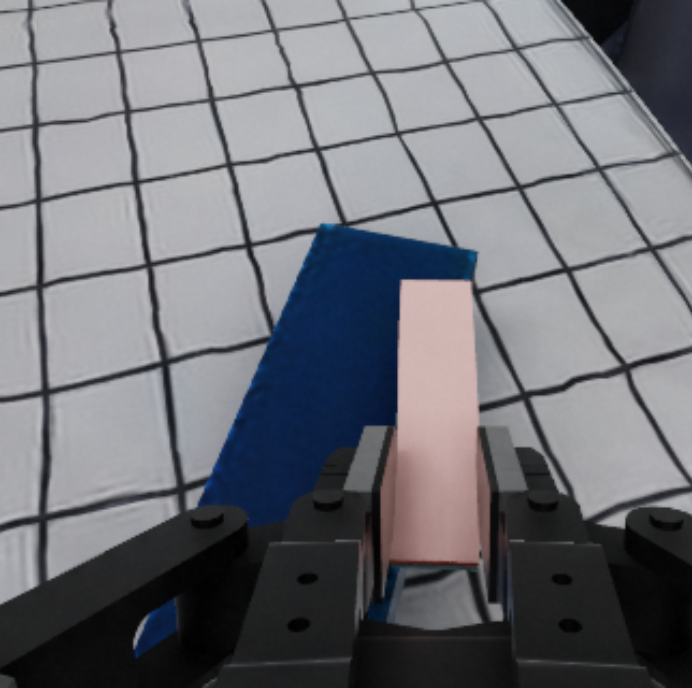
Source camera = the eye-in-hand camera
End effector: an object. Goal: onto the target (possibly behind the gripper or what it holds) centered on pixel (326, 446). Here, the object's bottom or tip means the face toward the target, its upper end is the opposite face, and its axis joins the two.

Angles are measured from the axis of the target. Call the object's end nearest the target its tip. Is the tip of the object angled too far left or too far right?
Too far right
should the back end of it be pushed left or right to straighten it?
right
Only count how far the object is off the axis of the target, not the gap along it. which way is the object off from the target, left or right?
right
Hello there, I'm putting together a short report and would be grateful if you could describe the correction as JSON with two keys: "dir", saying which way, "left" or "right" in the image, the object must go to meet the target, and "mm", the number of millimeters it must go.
{"dir": "left", "mm": 28.6}
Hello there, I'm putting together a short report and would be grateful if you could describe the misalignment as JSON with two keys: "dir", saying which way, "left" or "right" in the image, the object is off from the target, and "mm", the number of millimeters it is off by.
{"dir": "right", "mm": 28.6}
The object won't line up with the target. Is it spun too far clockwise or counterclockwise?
It's spun 12° too far counterclockwise.
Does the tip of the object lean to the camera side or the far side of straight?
It leans to the far side, by 8°.
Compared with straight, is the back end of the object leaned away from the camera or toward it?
Toward the camera
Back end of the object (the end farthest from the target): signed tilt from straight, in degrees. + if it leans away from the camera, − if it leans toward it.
-8°
